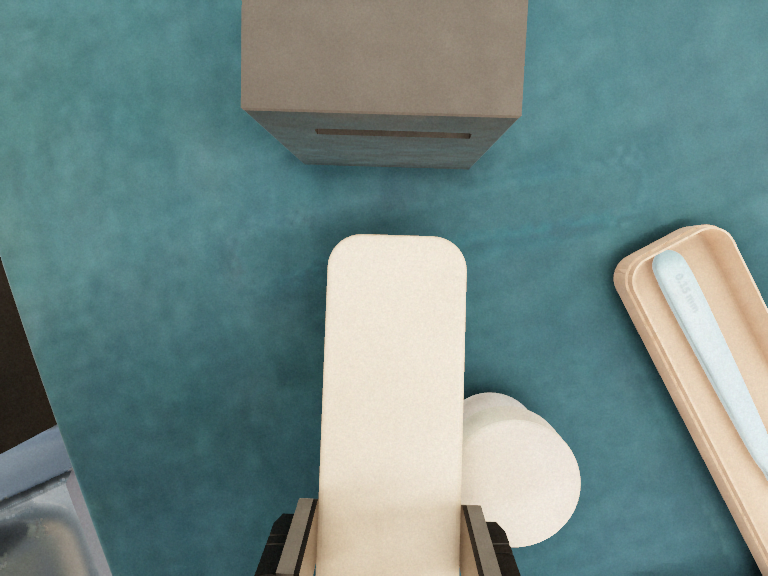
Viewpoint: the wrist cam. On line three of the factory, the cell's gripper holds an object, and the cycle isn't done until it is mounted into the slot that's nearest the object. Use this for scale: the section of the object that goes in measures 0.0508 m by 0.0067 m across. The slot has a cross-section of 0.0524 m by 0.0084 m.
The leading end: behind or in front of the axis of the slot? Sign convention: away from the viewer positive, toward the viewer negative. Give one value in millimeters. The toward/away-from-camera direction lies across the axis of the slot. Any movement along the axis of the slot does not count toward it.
12

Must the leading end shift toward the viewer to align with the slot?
Yes

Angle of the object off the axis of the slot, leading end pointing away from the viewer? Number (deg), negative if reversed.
8

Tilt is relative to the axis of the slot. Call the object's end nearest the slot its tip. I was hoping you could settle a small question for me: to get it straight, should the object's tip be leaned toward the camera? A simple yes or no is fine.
Yes

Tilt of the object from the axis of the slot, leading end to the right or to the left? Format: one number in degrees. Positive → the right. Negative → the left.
0
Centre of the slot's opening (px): (393, 133)
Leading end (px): (398, 235)
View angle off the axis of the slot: 77 degrees
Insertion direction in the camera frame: [0.03, -1.00, -0.09]
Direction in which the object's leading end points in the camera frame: [0.03, -1.00, 0.05]
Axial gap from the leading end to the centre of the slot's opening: 34 mm
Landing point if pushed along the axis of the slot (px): (401, 141)
